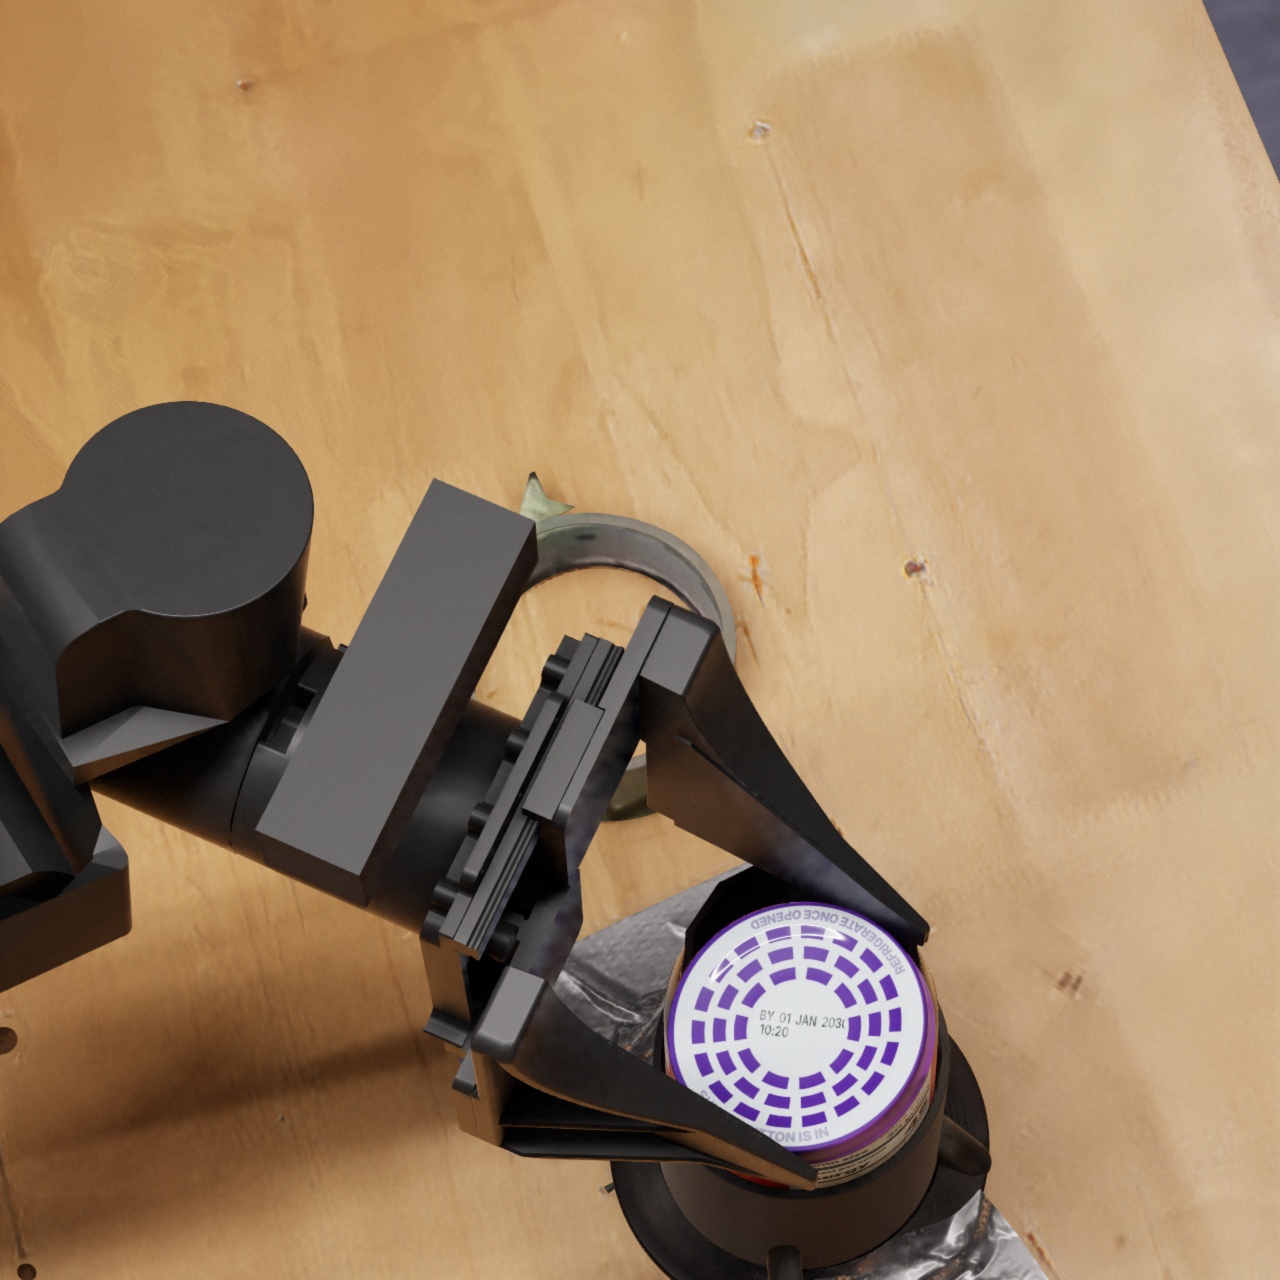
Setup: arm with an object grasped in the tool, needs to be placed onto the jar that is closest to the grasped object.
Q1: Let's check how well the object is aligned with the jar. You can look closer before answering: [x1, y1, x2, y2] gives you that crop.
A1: [500, 540, 1240, 1280]
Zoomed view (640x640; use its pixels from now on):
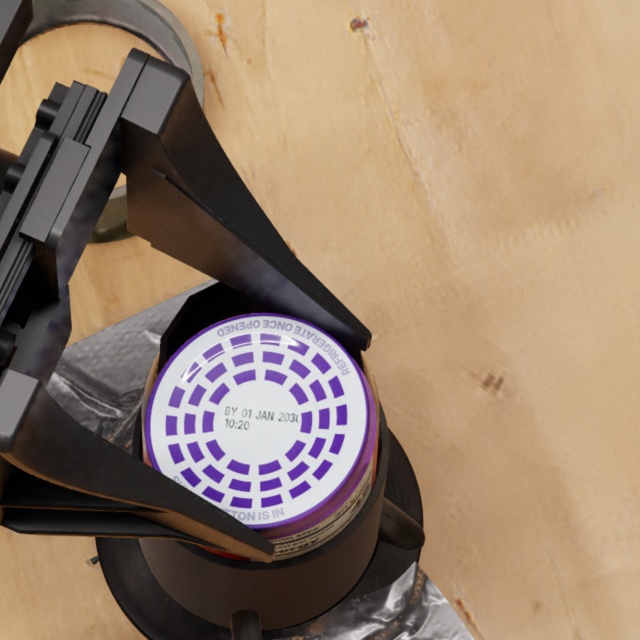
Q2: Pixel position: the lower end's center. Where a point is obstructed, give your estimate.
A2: (261, 430)
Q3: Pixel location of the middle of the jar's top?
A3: (259, 366)
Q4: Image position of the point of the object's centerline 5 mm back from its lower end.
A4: (258, 424)
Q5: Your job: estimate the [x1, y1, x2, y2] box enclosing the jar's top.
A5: [158, 273, 361, 462]
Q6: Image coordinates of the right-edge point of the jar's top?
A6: (363, 365)
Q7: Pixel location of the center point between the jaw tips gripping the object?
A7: (323, 444)
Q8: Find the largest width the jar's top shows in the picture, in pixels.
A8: 206 px
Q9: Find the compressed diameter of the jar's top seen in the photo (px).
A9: 188 px
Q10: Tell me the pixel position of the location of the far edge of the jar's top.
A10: (258, 271)
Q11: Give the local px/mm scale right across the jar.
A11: 3.4
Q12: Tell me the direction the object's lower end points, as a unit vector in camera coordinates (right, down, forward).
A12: [0.21, 0.40, 0.89]
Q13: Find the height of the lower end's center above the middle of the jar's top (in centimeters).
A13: 1.07 cm
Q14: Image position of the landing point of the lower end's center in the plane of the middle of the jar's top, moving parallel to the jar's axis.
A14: (261, 443)
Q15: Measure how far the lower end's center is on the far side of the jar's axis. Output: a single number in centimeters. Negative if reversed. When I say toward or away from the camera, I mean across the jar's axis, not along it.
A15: -2.39
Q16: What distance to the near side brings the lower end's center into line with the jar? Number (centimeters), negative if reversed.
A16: -2.39
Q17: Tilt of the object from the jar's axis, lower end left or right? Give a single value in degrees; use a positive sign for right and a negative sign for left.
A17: +10.3
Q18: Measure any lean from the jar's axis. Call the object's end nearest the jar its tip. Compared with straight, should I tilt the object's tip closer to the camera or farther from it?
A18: Closer to the camera.
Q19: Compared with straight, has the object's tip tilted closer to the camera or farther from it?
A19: Farther from the camera.
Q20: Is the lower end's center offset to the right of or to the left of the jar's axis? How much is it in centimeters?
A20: Right, 0.05 cm
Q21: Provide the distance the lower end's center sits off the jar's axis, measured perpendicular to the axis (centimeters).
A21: 2.39 cm
